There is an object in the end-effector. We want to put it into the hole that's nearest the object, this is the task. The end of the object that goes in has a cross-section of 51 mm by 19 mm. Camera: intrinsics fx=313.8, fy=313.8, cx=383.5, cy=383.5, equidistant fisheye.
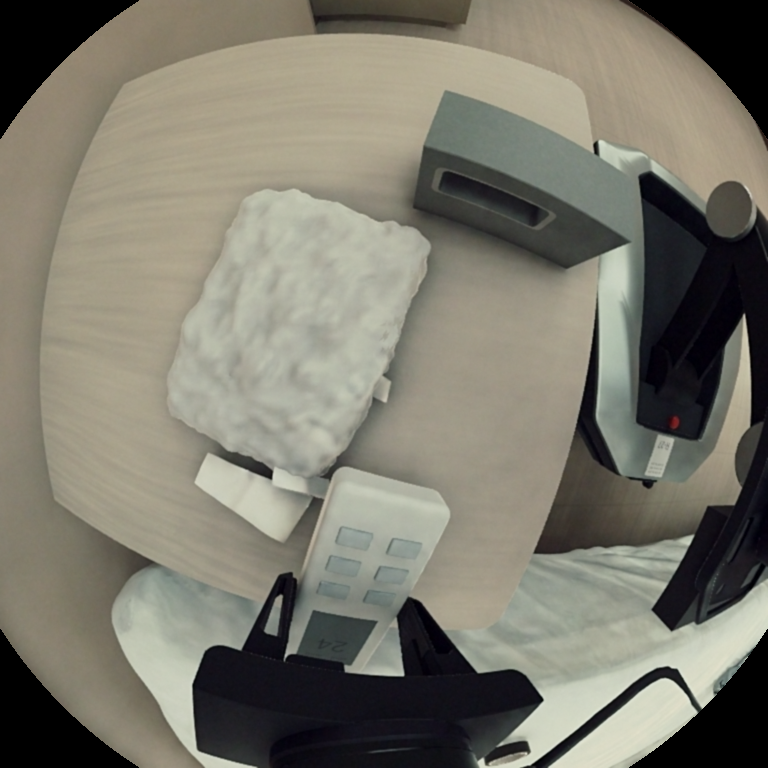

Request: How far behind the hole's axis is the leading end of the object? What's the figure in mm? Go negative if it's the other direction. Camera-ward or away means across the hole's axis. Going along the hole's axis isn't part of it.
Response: -13.6
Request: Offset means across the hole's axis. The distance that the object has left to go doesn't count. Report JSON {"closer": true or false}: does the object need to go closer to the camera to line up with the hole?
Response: {"closer": false}
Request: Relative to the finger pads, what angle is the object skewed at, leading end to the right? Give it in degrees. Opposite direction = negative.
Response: 0
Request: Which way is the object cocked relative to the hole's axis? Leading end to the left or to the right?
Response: Right
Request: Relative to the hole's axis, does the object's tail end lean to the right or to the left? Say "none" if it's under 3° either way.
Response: none
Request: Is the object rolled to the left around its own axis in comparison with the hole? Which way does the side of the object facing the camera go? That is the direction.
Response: No
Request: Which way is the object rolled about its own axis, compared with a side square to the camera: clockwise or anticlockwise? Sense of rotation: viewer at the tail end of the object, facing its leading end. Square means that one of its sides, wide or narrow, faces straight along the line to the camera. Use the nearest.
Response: Clockwise
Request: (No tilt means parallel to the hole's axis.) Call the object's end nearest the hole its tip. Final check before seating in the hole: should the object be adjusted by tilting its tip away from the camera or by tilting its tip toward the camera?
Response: It should be adjusted by tilting its tip 2° toward the camera.
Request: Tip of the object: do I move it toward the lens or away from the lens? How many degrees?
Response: Toward the lens, 2°
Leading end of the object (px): [395, 486]
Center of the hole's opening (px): [493, 199]
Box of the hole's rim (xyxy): [437, 169, 551, 228]
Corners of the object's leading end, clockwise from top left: [341, 463], [439, 489], [451, 508], [341, 481]
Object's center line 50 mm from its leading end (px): [358, 573]
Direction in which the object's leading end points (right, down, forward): [0.34, -0.94, -0.09]
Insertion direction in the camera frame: [0.30, -0.95, -0.11]
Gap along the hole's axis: 136.2 mm
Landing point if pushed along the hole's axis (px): [490, 182]
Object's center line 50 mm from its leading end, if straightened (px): [362, 572]
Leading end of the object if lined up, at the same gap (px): [406, 478]
